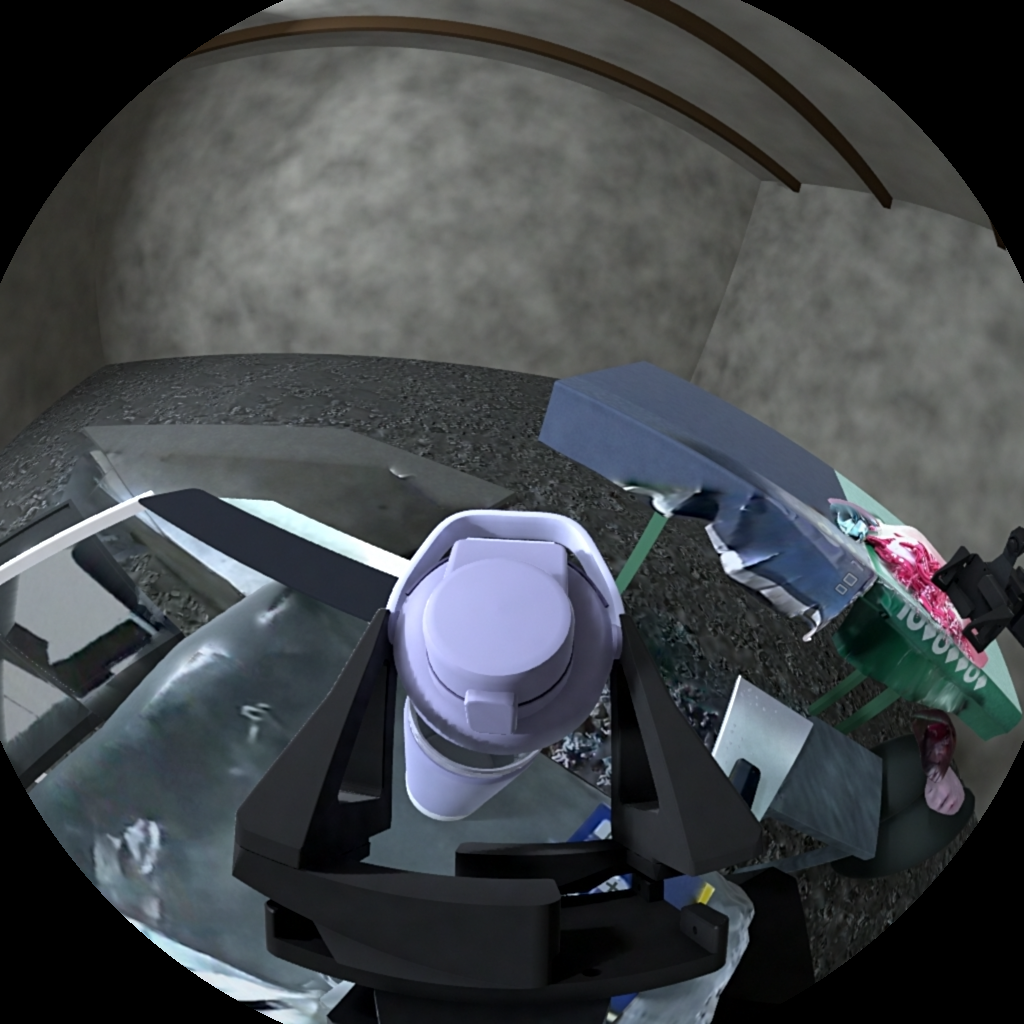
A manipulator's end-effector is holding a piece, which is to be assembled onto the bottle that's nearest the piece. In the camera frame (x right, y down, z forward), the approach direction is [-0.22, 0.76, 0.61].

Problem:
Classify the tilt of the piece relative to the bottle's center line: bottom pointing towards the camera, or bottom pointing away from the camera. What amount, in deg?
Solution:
5.2° away
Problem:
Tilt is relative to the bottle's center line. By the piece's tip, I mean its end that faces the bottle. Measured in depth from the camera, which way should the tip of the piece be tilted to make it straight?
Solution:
Toward the camera
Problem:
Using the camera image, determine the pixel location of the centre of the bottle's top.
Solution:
[483, 701]
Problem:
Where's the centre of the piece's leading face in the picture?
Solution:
[504, 658]
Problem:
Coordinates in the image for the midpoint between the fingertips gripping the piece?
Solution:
[503, 621]
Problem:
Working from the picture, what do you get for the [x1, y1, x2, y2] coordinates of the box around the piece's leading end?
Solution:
[404, 582, 605, 754]
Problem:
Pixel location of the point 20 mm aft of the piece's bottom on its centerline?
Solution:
[503, 627]
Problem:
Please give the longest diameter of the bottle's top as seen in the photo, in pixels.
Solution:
150
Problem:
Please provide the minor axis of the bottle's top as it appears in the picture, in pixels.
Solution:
131
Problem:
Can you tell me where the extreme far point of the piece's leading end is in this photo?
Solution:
[533, 585]
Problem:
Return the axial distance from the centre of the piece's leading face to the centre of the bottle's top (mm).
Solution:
39.6
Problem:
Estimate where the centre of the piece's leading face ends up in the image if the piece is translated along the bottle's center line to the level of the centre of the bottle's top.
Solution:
[485, 701]
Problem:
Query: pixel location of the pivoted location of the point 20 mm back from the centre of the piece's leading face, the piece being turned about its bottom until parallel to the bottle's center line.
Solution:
[518, 627]
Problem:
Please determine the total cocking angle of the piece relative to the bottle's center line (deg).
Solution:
12.8
